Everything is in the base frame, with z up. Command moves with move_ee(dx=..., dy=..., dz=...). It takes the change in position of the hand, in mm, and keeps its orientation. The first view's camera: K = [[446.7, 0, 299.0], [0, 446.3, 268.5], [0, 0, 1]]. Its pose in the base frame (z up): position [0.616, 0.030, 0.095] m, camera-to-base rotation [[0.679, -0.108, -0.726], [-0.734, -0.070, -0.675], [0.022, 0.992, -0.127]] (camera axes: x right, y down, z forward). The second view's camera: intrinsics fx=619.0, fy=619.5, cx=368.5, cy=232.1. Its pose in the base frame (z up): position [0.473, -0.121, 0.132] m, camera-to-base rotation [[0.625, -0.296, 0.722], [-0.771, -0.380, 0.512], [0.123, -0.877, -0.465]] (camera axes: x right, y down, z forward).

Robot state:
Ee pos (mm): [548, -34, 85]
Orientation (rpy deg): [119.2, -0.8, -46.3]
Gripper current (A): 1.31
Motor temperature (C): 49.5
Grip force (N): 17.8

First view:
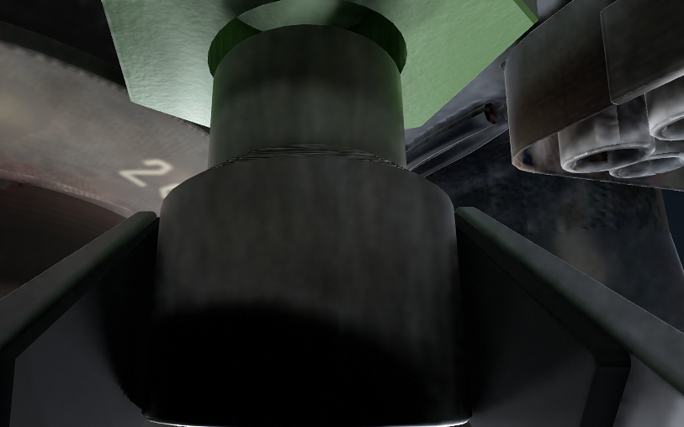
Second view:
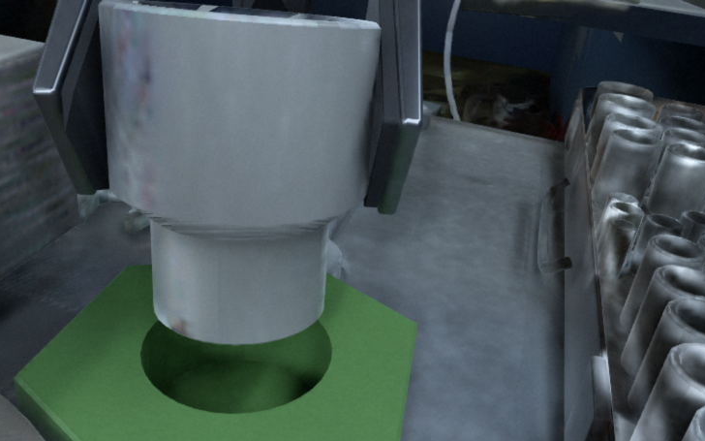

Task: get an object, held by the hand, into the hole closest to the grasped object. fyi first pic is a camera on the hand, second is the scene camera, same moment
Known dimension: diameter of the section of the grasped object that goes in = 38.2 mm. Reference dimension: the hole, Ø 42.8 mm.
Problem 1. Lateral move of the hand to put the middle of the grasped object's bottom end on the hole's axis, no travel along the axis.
move_ee(dx=-3, dy=-3, dz=0)
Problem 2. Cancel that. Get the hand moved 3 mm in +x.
move_ee(dx=3, dy=0, dz=0)
